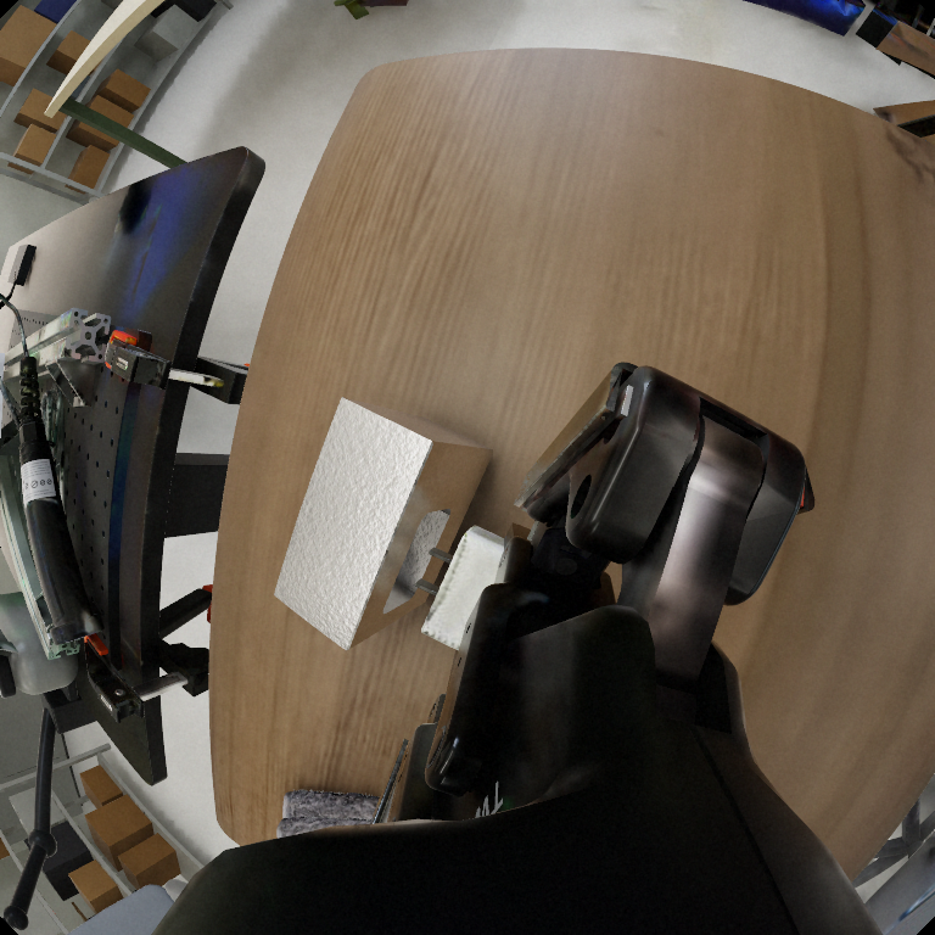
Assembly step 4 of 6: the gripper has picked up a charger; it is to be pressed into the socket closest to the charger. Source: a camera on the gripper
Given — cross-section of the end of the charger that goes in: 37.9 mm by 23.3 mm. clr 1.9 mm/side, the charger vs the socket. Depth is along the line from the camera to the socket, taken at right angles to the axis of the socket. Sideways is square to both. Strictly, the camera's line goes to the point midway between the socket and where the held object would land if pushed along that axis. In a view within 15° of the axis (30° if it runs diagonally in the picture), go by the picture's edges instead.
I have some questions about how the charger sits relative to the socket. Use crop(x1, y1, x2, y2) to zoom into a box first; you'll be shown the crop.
crop(300, 420, 540, 660)
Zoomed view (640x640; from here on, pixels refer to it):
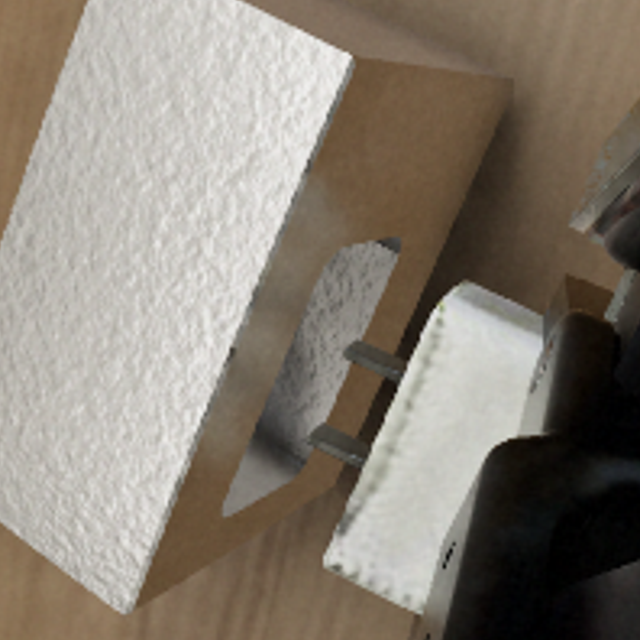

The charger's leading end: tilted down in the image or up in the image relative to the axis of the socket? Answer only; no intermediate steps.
down

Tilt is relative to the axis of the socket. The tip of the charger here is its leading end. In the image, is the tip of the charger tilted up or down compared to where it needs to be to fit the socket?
down

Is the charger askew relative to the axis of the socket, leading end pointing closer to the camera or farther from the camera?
closer

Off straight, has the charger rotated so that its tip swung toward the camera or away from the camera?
Toward the camera

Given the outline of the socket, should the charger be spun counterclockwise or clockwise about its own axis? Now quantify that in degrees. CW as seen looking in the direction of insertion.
counterclockwise, 2 degrees

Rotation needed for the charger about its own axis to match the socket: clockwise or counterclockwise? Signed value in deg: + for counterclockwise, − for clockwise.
2

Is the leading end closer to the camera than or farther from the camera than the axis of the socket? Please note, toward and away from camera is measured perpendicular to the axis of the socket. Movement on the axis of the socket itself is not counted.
closer

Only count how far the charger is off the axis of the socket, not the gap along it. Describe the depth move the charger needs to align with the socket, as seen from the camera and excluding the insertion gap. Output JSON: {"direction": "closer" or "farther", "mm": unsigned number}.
{"direction": "farther", "mm": 9.9}

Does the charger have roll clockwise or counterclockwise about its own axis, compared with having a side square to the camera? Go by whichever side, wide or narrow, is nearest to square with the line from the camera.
counterclockwise

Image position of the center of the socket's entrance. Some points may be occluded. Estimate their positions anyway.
[314, 375]

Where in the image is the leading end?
[331, 390]

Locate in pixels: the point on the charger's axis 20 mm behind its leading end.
[472, 458]

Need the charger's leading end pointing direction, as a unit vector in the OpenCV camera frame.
[-0.90, -0.40, 0.16]

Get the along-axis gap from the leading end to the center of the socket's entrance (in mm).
6.0 mm

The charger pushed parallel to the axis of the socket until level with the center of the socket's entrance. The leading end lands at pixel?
[292, 367]

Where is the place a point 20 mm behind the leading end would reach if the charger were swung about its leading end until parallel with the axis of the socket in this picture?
[465, 467]
